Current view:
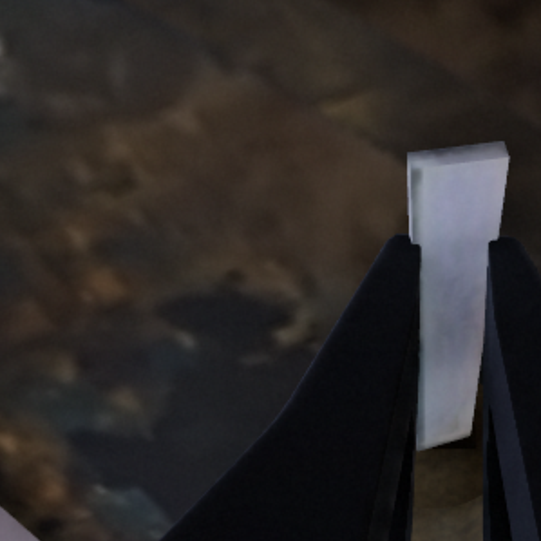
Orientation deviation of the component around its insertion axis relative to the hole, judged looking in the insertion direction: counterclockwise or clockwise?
counterclockwise
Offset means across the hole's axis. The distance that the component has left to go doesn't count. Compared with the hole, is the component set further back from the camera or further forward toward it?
Further forward
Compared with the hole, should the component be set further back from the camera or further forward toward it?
Further back
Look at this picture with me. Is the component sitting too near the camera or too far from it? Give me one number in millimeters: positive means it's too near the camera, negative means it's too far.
+2 mm
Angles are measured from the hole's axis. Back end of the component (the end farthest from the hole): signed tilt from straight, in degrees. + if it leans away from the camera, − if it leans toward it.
-2°
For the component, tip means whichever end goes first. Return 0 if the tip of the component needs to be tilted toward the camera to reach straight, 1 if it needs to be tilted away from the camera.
0
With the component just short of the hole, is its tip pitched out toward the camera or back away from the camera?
Back away from the camera
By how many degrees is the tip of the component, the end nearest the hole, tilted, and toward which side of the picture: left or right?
3° to the left
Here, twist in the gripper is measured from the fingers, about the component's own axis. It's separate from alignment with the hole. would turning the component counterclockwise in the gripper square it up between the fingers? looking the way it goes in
no
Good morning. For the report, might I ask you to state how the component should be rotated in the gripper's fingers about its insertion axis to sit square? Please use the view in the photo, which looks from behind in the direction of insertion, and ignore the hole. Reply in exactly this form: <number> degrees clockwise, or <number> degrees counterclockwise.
11 degrees clockwise
